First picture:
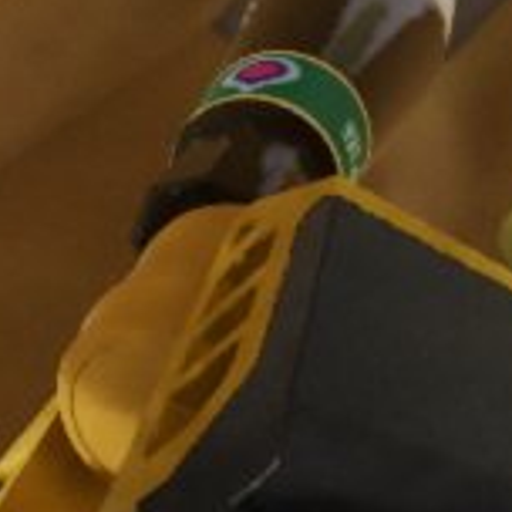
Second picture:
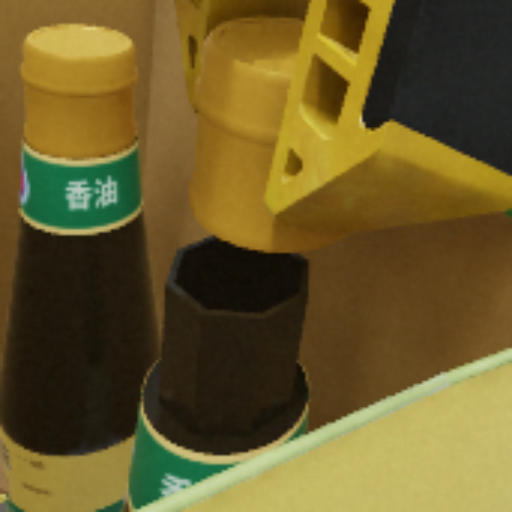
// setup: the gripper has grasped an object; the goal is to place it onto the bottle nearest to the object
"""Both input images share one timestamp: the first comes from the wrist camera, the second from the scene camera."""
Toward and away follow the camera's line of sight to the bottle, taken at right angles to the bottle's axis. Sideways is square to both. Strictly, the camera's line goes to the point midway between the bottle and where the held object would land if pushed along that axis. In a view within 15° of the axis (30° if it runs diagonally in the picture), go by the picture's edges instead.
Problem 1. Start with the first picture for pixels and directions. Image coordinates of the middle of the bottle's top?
(208, 251)
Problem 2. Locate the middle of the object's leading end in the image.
(242, 302)
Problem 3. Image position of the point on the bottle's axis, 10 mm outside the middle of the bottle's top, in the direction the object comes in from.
(189, 278)
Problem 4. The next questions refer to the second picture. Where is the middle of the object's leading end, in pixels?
(277, 202)
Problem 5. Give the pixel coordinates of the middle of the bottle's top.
(242, 271)
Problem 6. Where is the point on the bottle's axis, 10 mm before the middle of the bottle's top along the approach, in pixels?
(246, 229)
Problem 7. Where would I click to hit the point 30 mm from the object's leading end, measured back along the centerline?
(294, 64)
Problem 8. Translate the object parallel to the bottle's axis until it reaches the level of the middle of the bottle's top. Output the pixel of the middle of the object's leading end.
(271, 250)
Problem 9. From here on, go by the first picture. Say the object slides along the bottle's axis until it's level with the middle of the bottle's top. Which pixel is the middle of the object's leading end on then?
(261, 267)
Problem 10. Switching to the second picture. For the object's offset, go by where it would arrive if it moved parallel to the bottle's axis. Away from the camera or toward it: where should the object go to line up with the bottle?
Toward it
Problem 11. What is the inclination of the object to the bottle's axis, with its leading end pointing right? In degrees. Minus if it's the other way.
0
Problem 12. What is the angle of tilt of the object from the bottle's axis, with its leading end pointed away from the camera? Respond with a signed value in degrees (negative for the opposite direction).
1
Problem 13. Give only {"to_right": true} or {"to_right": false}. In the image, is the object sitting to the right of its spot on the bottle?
{"to_right": true}
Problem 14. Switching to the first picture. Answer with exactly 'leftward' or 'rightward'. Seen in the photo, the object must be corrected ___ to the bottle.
leftward
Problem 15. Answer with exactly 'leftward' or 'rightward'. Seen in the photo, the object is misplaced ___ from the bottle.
rightward
